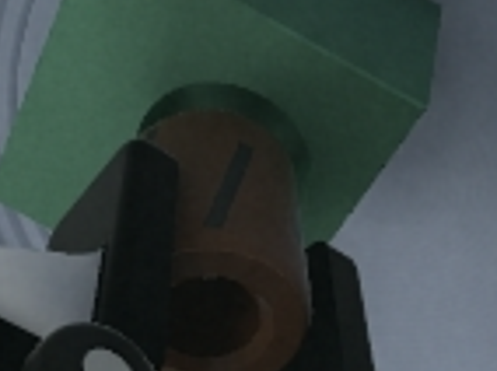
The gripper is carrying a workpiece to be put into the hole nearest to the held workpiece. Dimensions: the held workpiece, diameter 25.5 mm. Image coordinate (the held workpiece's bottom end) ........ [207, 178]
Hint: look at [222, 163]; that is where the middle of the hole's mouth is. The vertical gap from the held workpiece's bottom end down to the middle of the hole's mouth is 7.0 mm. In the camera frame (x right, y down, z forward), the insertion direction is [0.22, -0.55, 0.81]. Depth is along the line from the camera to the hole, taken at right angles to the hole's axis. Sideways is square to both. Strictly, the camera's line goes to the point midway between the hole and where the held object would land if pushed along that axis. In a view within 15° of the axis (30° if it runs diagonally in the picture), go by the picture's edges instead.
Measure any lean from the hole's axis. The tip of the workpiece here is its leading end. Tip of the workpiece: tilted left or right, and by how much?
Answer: Left by 14°

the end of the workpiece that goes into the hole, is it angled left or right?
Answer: left

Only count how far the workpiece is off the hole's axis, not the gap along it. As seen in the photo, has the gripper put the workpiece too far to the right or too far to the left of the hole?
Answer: It has put it too far to the left.

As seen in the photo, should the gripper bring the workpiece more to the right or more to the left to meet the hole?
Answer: It should bring it more to the right.

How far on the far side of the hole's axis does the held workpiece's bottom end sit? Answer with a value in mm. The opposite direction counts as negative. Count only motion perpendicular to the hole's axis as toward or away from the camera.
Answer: -1.2

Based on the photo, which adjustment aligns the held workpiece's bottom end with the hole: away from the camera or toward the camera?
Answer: Away

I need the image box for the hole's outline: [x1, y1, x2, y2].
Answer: [135, 81, 311, 237]

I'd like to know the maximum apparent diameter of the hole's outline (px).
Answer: 181 px

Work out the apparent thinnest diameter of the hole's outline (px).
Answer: 148 px

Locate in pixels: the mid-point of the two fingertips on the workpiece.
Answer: [206, 241]

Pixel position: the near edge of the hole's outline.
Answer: [255, 92]

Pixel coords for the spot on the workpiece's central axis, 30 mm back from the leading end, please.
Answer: [206, 318]

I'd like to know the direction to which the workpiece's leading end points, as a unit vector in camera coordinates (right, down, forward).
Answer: [-0.03, -0.58, 0.81]

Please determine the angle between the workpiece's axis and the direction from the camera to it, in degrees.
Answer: 34 degrees

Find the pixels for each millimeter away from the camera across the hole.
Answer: 5.4

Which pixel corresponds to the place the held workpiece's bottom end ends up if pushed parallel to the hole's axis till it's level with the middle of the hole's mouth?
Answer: [219, 154]
